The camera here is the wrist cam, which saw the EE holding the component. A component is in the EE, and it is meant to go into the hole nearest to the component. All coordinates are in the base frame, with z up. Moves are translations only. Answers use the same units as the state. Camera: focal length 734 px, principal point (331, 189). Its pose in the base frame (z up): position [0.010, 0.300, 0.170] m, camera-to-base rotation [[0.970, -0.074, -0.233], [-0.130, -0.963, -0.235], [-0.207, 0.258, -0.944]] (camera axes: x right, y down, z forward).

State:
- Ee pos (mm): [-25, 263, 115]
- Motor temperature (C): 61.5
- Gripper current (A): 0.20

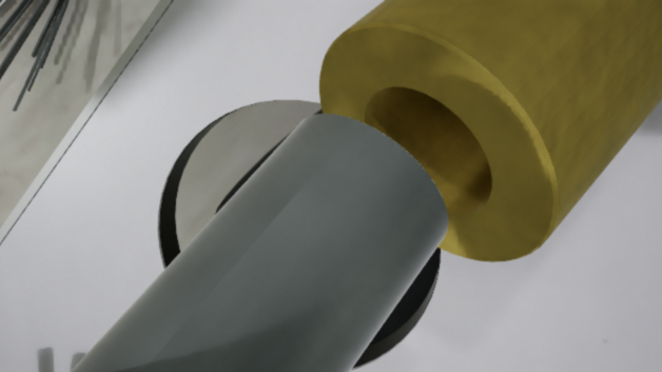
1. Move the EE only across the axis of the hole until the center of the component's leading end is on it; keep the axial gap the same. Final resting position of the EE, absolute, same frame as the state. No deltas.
[-30, 255, 107]
